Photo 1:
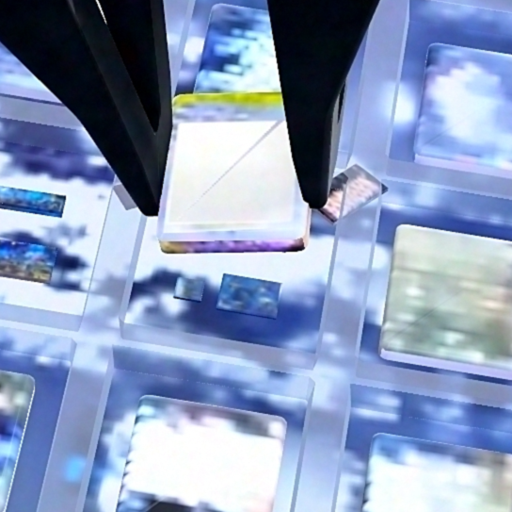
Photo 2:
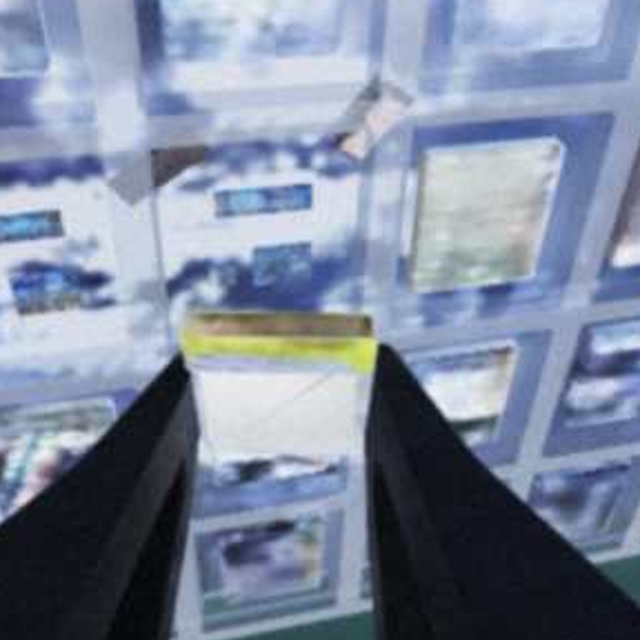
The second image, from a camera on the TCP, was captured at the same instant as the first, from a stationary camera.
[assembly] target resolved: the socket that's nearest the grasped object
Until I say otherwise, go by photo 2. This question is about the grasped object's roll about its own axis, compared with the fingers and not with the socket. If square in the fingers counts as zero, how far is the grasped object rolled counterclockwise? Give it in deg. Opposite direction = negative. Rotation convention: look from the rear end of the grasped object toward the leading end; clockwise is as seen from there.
+3
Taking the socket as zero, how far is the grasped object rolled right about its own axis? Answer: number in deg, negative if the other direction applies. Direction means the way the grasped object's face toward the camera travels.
-3
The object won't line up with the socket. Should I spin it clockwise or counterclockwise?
Spin it 3° clockwise.
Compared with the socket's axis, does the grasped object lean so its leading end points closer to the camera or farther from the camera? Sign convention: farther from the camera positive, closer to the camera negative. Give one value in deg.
-8
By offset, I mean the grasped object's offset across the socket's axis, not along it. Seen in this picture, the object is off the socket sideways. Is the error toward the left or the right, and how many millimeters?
Toward the left, 1 mm
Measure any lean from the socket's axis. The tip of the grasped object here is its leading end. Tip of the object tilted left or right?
Right
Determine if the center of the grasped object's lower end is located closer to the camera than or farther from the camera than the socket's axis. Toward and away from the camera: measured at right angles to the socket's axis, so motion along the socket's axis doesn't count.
Farther
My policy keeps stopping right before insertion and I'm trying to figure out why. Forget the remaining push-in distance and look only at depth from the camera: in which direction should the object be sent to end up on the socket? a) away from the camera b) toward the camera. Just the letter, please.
b
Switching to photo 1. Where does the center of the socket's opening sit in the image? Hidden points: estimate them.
(236, 245)
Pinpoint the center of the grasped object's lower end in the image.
(241, 180)
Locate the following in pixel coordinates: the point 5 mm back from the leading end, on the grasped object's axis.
(237, 163)
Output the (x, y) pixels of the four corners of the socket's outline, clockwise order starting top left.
(157, 142), (349, 173), (320, 355), (116, 321)
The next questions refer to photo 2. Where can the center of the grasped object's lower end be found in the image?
(283, 372)
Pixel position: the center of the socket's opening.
(265, 254)
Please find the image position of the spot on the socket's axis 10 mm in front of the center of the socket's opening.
(274, 294)
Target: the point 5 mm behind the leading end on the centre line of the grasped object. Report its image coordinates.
(281, 403)
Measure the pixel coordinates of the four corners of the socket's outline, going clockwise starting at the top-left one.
(143, 149), (377, 129), (359, 336), (168, 362)
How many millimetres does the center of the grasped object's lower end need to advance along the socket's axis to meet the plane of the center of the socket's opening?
22 mm
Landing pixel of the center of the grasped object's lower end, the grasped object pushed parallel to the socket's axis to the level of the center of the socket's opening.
(263, 276)
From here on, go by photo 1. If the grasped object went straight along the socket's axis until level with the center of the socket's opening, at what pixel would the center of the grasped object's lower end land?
(230, 264)
